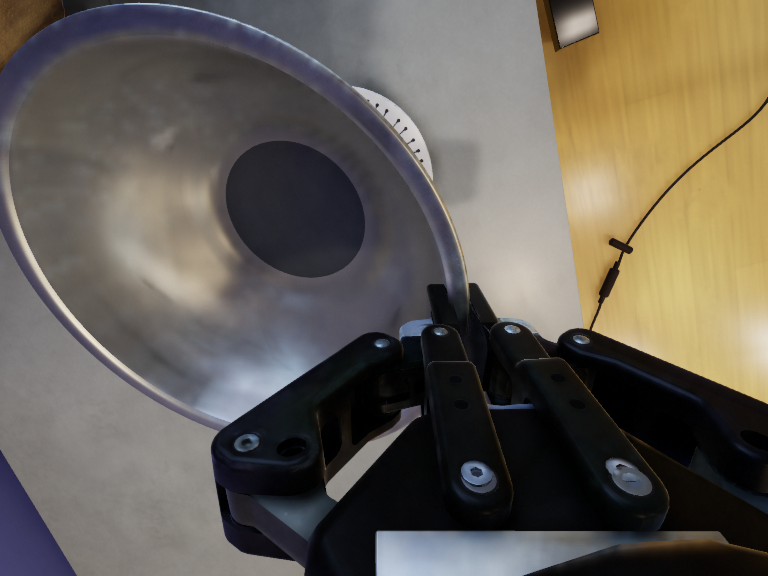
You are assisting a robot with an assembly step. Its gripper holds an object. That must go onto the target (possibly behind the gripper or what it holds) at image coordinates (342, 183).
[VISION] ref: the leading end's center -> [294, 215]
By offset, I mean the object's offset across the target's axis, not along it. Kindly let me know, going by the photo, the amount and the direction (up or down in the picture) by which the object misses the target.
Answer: Down, 15.7 mm

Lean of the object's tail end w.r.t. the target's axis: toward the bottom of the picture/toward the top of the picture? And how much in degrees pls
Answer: 18.0 degrees down

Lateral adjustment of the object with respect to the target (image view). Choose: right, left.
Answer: Right

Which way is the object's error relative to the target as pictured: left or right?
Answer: Left

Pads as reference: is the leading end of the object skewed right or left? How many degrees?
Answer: 13.7 degrees right

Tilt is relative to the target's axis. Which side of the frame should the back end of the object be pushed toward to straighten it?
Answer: Right

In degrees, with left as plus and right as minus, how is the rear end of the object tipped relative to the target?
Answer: +9.2°

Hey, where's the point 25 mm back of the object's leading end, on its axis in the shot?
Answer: [275, 236]

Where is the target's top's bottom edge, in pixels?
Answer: [345, 270]

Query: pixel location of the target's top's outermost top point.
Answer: [339, 84]

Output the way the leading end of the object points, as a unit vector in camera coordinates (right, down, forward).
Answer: [0.22, -0.57, 0.79]

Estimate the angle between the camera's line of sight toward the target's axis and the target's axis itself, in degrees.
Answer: 9.6

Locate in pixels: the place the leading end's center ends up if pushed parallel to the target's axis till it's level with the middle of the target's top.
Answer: [304, 210]
